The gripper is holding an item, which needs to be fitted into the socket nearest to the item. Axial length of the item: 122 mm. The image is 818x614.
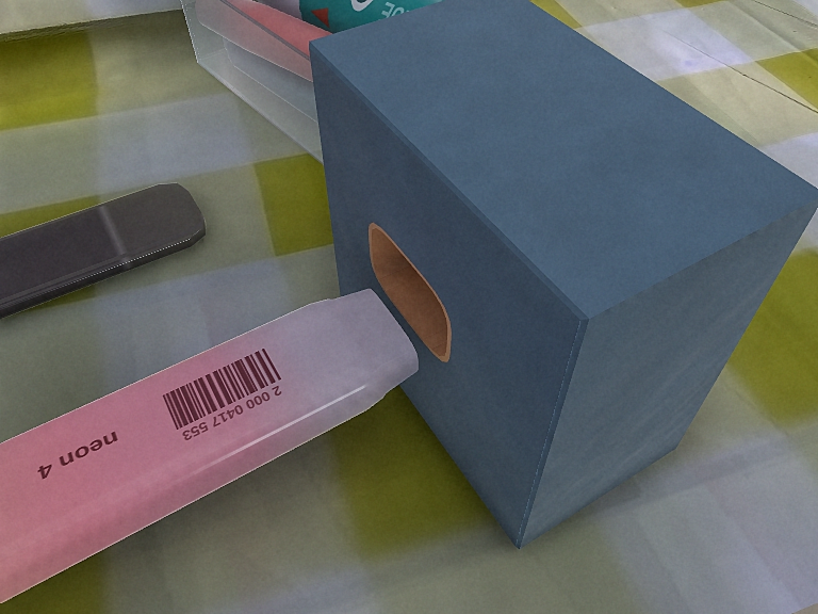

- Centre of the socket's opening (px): (407, 291)
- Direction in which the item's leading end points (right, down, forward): [0.86, -0.41, 0.30]
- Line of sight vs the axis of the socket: 70 degrees
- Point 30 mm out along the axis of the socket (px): (279, 349)
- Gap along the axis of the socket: 7 mm
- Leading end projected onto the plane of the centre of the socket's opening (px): (420, 315)
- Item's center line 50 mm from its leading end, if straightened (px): (161, 438)
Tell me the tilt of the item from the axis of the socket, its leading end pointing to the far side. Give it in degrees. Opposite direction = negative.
-2
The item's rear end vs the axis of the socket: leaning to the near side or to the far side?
Far side
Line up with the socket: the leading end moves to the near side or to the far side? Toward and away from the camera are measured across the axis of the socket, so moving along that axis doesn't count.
Far side
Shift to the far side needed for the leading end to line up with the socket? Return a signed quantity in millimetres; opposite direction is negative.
1
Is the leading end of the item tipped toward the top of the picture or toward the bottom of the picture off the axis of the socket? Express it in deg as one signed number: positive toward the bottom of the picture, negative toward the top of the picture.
-1
